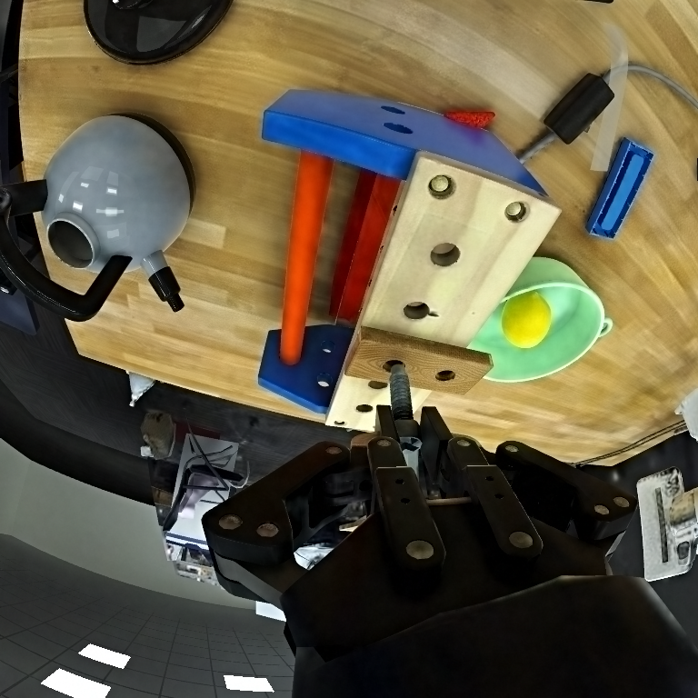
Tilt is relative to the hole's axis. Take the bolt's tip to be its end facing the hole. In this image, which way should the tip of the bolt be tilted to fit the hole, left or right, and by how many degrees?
Right, 2 degrees

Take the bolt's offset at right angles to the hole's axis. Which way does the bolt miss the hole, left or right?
right

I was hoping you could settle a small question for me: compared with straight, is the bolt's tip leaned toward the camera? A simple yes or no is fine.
No

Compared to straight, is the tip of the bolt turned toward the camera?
No

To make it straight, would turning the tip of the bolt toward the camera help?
Yes

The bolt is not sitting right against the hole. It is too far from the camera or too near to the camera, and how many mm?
Too near to the camera, by 7.4 mm.
